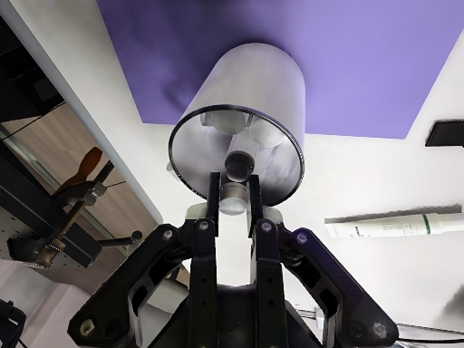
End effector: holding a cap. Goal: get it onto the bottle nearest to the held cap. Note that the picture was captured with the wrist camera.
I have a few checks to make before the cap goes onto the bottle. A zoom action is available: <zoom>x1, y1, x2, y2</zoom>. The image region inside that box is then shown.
<zoom>180, 130, 280, 230</zoom>
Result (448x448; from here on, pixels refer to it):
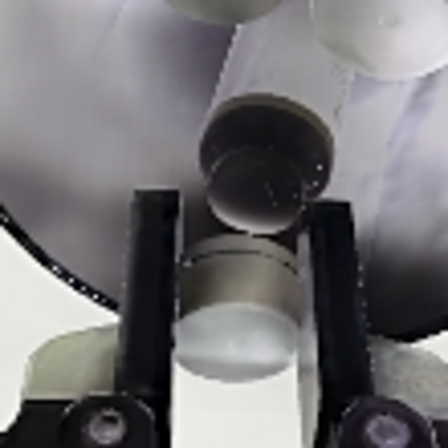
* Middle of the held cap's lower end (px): [235, 277]
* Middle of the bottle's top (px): [253, 200]
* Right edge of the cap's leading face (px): [301, 284]
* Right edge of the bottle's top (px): [299, 213]
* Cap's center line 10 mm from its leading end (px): [236, 327]
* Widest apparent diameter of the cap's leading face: 135 px
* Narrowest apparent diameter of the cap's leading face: 84 px
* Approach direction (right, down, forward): [0.21, -0.70, 0.69]
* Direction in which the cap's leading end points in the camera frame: [0.00, -0.73, 0.69]
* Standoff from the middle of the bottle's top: 16.1 mm
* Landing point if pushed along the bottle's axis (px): [255, 207]
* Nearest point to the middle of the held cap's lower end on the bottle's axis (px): [233, 270]
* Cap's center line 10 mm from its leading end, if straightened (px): [222, 325]
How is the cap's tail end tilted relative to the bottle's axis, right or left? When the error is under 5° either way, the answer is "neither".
Right
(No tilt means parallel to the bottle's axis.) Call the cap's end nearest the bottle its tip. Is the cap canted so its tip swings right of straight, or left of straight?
Left
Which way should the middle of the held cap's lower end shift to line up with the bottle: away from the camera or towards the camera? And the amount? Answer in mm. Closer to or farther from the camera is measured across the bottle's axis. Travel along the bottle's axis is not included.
Towards, 1.5 mm
